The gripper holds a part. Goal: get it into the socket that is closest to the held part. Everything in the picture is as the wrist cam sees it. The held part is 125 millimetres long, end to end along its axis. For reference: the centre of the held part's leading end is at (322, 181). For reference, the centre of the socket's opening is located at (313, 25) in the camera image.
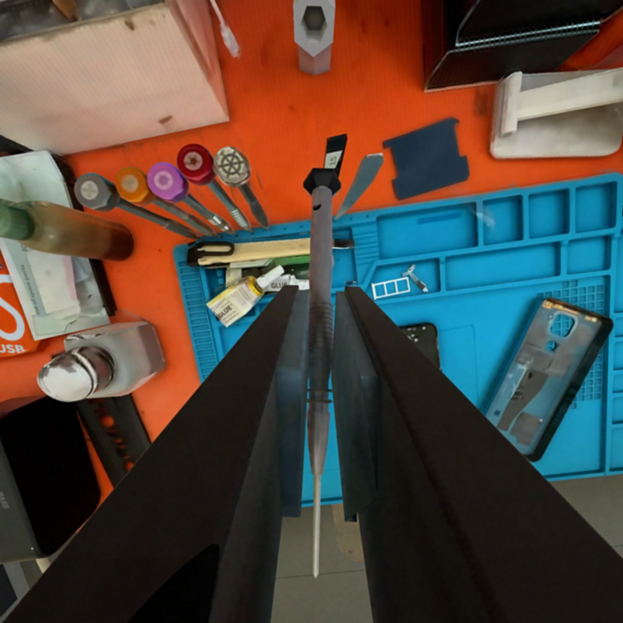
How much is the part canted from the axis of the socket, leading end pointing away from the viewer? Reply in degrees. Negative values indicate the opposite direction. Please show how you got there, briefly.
If it were straight, the part would be seen about 38° from end-on
It's seen about 43° from end-on
Its back end leans 43 - 38 = 5° away from the viewer, so its leading end points toward the viewer
Answer: -5

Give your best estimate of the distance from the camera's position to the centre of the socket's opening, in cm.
24.2 cm

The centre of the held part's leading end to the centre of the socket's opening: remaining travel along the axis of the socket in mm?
145.3 mm

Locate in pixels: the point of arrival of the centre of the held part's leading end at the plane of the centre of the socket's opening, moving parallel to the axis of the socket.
(324, 25)
